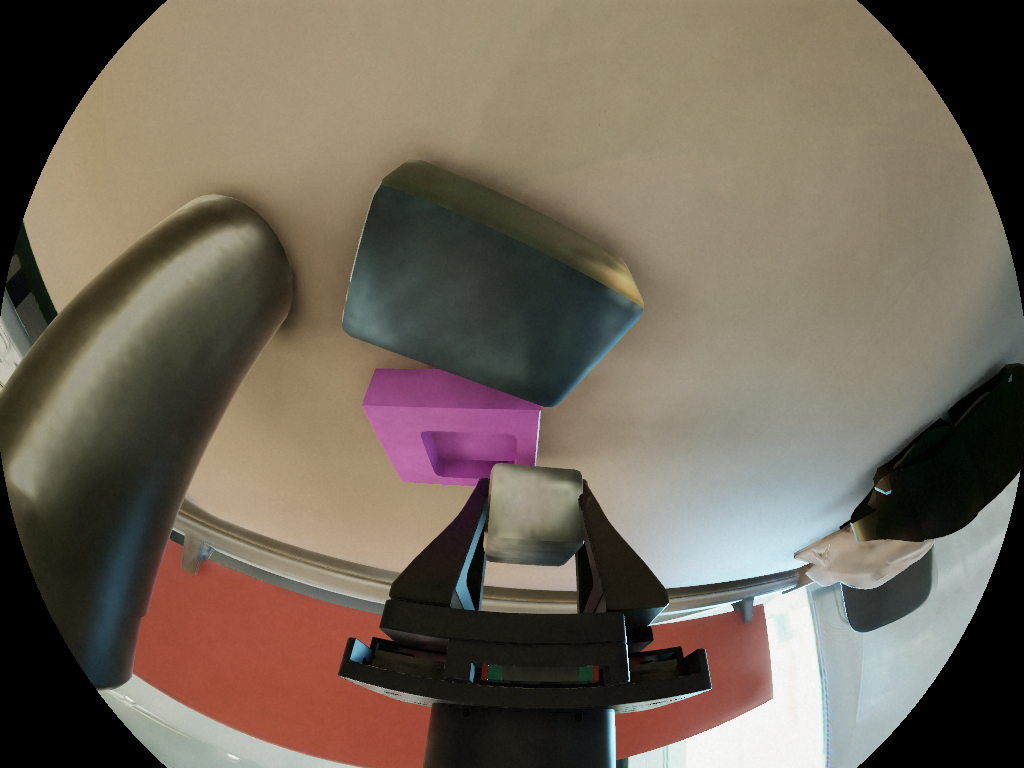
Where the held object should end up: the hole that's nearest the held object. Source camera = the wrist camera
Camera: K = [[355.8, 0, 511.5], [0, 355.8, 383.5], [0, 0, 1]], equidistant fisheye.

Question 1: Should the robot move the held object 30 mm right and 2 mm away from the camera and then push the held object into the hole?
Not yet. That move goes the wrong way. Roll the held object 6 deg counterclockwise, as seen from its back end. Shift the held object 30 mm left and 2 mm away from the camera. Then push it straight in.
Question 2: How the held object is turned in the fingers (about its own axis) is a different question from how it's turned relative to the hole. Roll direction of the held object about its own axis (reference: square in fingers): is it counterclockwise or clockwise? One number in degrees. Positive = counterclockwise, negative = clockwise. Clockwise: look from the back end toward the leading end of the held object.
-8
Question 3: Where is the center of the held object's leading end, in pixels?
(532, 484)
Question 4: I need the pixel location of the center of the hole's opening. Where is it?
(471, 457)
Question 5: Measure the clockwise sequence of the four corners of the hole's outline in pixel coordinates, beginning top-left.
(418, 430), (516, 433), (516, 479), (436, 476)
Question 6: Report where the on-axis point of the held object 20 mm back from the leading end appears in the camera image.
(530, 523)
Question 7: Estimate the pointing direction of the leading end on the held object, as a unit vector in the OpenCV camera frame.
[0.06, -0.72, 0.69]
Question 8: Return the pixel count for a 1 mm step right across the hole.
2.0
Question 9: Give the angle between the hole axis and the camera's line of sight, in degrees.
60 deg
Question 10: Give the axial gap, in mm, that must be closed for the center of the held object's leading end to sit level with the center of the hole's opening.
14 mm
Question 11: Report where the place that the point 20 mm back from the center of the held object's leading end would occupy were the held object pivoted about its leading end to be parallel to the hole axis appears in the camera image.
(532, 523)
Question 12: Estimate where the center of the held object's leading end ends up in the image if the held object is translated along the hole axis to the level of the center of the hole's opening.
(532, 459)
